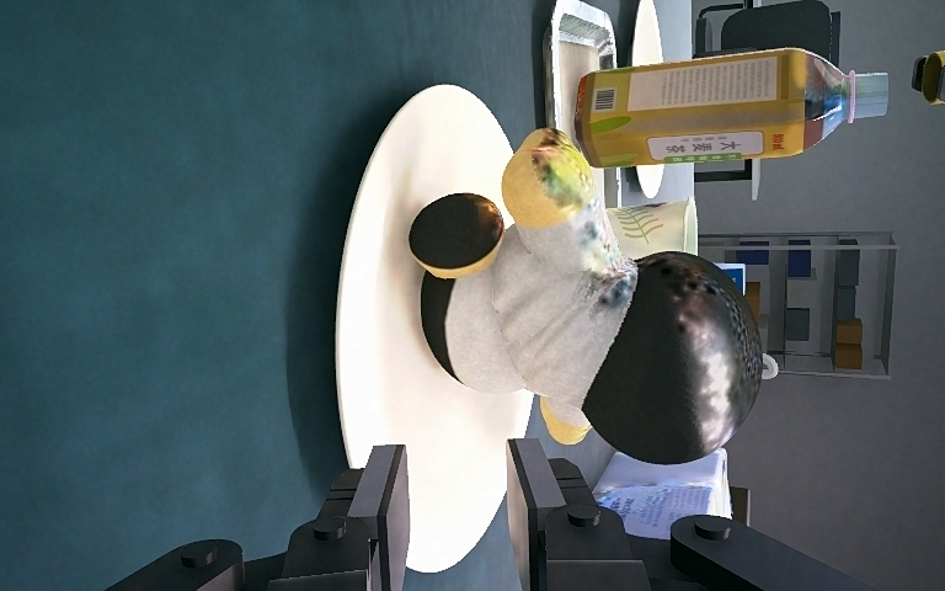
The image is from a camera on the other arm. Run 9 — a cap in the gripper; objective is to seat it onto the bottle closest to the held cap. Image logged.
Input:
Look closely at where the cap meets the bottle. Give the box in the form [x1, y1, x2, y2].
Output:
[815, 10, 945, 140]
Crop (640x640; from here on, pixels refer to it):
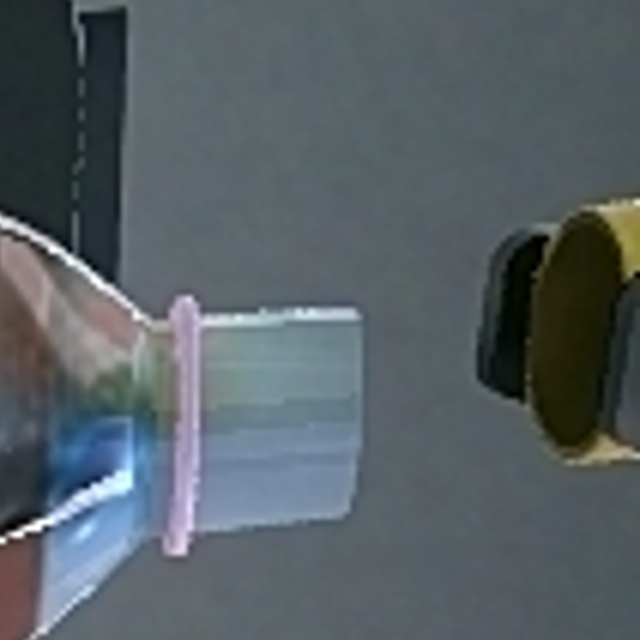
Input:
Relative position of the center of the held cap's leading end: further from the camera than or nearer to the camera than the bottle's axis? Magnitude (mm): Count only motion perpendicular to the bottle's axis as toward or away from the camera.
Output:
Unclear from this view: somewhere between 16.0 mm nearer and 11.0 mm further. A closer look or another angle would help.
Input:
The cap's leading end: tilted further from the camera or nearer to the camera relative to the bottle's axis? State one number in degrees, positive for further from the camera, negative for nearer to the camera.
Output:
-13
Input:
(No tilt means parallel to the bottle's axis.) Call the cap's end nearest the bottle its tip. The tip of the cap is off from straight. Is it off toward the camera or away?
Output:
toward
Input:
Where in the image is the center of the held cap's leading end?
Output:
[576, 336]
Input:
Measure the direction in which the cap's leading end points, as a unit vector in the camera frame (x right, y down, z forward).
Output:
[-0.98, 0.05, 0.19]
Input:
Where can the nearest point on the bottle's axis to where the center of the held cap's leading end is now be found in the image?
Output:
[568, 393]
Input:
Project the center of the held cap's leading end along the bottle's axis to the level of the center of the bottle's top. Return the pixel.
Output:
[354, 355]
